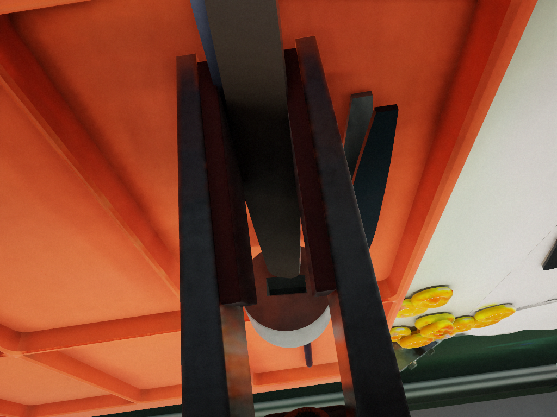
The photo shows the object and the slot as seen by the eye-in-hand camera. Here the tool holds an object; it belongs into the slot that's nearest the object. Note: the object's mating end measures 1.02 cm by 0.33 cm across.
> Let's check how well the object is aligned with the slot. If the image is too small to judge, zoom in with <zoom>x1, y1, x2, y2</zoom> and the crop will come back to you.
<zoom>240, 190, 350, 300</zoom>
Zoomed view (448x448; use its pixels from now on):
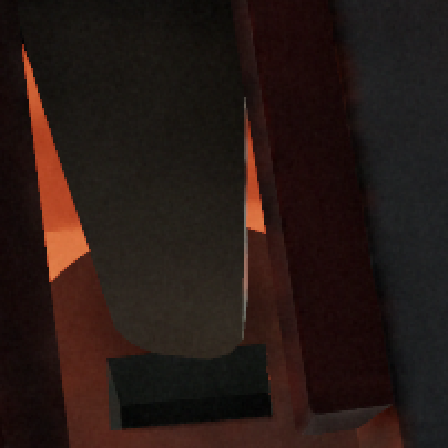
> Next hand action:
Turn the object 11° anticlockwise, as seen from its back end. Then slide it straight in.
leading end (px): (185,336)
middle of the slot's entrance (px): (188,386)
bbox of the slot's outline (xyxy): [106, 343, 272, 430]
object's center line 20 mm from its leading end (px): (161,213)
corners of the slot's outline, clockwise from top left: (106,357), (265,343), (272,416), (109,430)
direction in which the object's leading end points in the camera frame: [0.09, 0.55, 0.83]
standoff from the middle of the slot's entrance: 9.8 mm
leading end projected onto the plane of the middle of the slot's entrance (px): (194,385)
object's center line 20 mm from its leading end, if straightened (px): (163,215)
